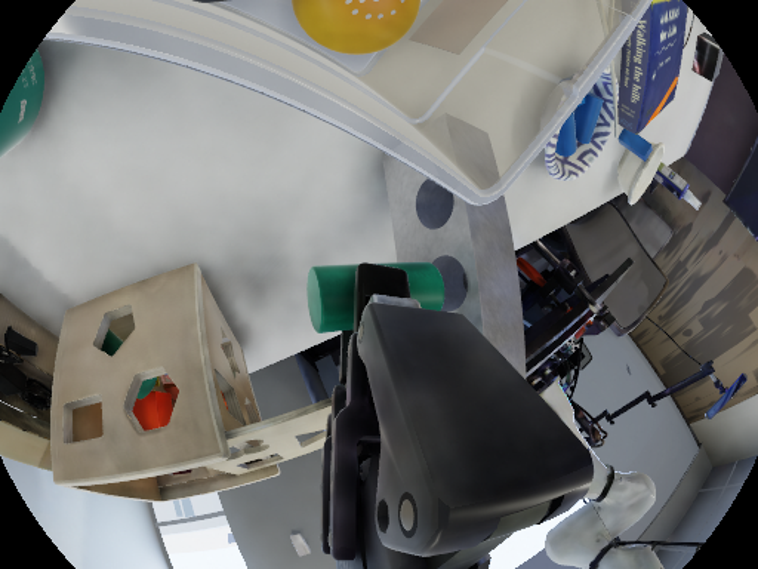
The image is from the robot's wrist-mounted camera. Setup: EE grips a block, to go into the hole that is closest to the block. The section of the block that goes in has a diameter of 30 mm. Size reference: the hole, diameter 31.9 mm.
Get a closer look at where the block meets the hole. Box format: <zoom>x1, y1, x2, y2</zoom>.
<zoom>280, 180, 530, 430</zoom>
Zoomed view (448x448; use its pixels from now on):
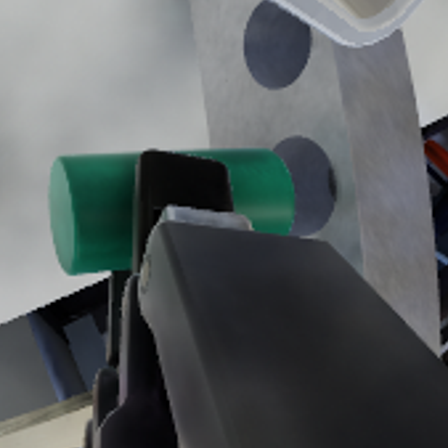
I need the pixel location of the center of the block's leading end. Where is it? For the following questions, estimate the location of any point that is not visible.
(265, 198)
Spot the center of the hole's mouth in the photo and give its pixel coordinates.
(297, 186)
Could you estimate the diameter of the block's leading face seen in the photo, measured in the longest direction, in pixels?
101 px
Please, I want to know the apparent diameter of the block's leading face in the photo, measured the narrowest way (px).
58 px
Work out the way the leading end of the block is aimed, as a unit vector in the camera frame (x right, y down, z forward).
[0.90, -0.07, 0.43]
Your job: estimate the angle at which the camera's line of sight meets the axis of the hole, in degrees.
43°
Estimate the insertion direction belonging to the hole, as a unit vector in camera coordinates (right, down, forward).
[0.83, -0.08, 0.56]
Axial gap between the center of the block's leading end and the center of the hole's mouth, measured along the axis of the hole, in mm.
16.4 mm
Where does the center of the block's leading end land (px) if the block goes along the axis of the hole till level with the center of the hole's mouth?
(302, 193)
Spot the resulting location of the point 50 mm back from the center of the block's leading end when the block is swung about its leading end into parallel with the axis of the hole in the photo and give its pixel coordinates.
(111, 218)
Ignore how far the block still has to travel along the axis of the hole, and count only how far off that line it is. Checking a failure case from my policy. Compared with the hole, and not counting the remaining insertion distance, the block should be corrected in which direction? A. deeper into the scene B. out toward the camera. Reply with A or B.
A
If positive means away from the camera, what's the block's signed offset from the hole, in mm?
-1.9 mm
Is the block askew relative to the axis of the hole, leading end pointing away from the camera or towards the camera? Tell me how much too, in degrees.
Towards, 9°
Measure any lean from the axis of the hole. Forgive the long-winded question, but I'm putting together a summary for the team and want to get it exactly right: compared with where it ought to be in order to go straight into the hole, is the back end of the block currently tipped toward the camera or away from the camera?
Away
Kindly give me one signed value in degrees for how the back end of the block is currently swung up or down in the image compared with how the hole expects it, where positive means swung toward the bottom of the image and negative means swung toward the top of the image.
-2°
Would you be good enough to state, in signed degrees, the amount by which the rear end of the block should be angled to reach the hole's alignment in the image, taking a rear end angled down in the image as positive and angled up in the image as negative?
+2°
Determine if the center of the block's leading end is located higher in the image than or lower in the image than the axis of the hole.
Lower
